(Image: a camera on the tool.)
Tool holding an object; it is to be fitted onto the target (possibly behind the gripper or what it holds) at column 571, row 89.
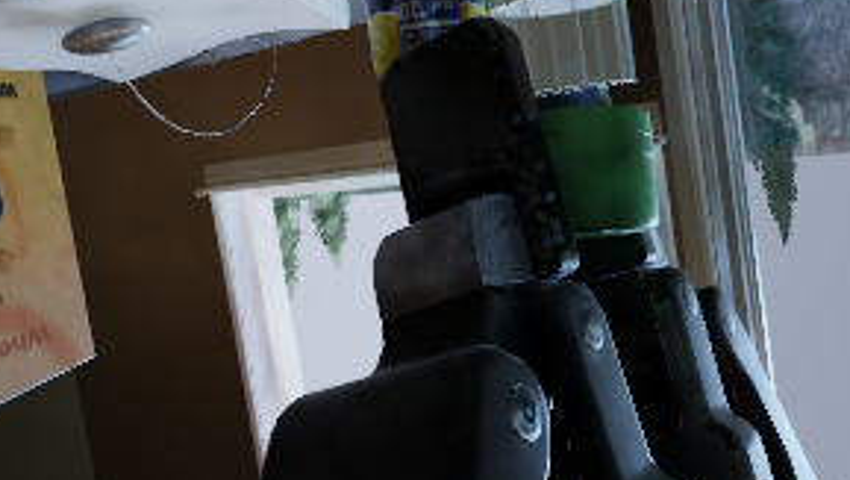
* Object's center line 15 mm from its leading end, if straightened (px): (578, 219)
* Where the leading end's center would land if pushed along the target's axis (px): (561, 90)
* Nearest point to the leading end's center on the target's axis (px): (576, 123)
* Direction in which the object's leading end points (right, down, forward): [-0.09, -0.98, 0.15]
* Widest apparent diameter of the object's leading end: 168 px
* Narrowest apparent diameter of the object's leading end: 33 px
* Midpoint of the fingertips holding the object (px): (497, 65)

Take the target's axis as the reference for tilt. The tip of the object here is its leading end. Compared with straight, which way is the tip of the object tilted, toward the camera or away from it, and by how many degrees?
Away from the camera, 12°

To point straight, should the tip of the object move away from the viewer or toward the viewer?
toward
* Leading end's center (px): (565, 124)
